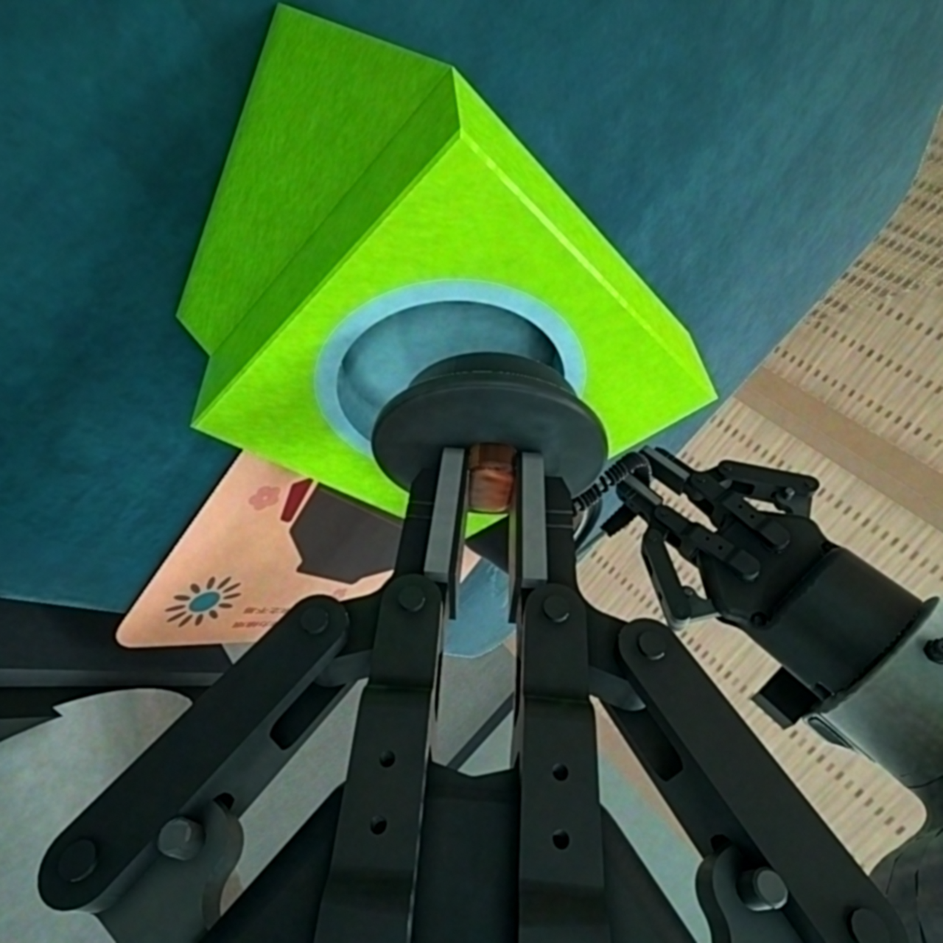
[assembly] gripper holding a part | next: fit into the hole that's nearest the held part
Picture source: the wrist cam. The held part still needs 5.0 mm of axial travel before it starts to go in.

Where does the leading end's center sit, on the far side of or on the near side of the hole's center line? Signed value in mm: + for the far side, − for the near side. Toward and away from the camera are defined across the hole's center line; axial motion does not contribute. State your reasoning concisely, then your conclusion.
Leading end at (490, 412), hole at (452, 394)
Gap along the axis ≈ 5.0 mm
Pushed straight in, it lands at (489, 399)
Its miss has a component of 8.9 px to the far side
Scale that way ≈ 2.47 px/mm
Offset = 8.9 / 2.47 = 3.6 mm
=> 3.6
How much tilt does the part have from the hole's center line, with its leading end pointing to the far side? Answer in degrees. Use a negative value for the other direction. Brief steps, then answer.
If it were straight, the part would be seen about 48° from end-on
It's seen about 52° from end-on
Its back end leans 52 - 48 = 4° to the far side, so its leading end points to the near side
=> -4
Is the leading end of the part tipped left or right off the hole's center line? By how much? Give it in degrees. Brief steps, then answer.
Leading end at (490, 412)
20 mm back along its center line: (487, 474)
If it were straight, that would be at (498, 470)
The difference has a component of 10.9 px left
At about 3.87 px/mm, that's 10.9 / 3.87 = 2.8 mm
Its back end leans asin(2.8 / 20) = 8° that way, so its leading end points right
=> Right, 8°
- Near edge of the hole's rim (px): (439, 301)
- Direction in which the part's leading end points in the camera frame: [0.06, -0.85, 0.53]
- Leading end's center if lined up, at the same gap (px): (453, 407)
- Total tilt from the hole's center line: 9°
